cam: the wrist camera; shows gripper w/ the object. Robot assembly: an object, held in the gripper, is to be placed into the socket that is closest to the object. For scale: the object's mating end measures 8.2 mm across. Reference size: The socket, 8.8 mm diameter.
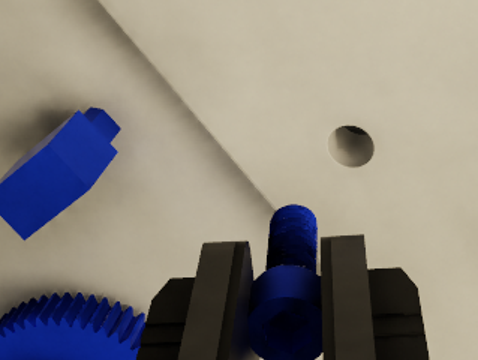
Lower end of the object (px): (293, 224)
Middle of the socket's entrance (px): (350, 146)
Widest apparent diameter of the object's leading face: 48 px
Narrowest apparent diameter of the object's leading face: 40 px
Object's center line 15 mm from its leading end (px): (290, 277)
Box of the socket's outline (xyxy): [327, 126, 373, 167]
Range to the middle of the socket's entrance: 20.4 cm
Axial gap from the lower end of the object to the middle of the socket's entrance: 26.9 mm
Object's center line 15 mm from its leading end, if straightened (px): (274, 275)
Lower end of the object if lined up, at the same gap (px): (326, 221)
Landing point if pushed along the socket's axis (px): (321, 150)

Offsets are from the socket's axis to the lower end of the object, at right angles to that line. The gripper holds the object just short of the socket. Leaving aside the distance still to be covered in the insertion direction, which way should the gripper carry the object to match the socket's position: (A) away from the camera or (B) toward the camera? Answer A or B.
B

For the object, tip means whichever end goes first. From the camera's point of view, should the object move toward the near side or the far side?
Toward the near side.

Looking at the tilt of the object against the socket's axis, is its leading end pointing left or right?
Left

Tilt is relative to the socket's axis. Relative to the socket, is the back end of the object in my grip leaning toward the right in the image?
Yes
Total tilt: 10°
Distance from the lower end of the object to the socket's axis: 5.9 mm
